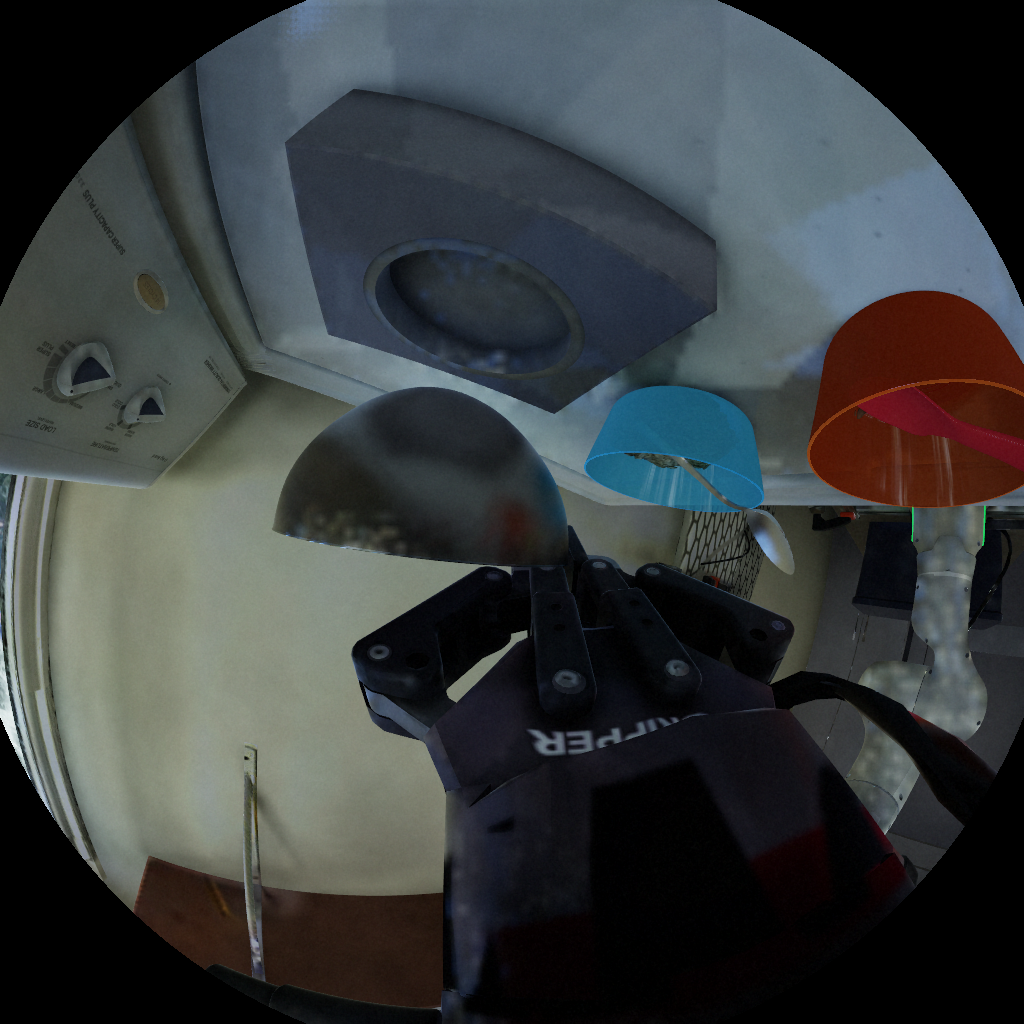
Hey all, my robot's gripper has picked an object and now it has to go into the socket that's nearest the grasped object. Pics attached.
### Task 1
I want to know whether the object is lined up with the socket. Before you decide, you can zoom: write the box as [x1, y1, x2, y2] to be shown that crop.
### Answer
[210, 90, 760, 640]
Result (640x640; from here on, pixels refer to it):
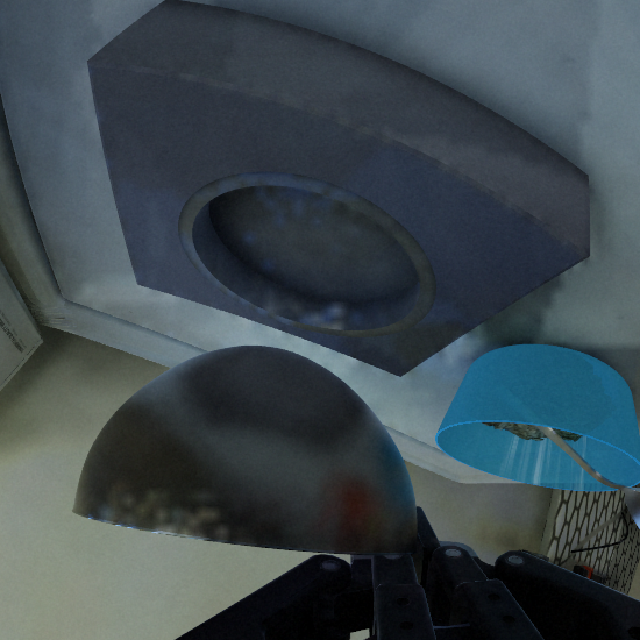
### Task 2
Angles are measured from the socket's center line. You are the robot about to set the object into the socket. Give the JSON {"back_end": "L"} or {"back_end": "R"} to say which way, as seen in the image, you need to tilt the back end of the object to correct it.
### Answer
{"back_end": "L"}
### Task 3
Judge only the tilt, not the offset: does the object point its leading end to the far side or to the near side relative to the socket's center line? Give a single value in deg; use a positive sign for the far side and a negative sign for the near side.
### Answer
-1
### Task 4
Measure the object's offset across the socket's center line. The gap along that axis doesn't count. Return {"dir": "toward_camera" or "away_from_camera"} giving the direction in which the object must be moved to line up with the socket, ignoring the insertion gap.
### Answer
{"dir": "toward_camera"}
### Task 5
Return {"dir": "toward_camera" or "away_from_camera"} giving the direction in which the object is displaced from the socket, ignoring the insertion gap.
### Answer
{"dir": "away_from_camera"}
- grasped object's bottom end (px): (269, 362)
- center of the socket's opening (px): (301, 270)
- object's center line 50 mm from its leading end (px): (248, 495)
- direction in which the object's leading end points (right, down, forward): [0.12, -0.99, 0.07]
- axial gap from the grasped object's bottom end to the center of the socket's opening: 26 mm
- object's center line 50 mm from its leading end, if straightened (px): (226, 490)
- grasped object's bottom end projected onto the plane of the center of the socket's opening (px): (291, 305)
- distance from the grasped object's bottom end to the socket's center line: 27 mm
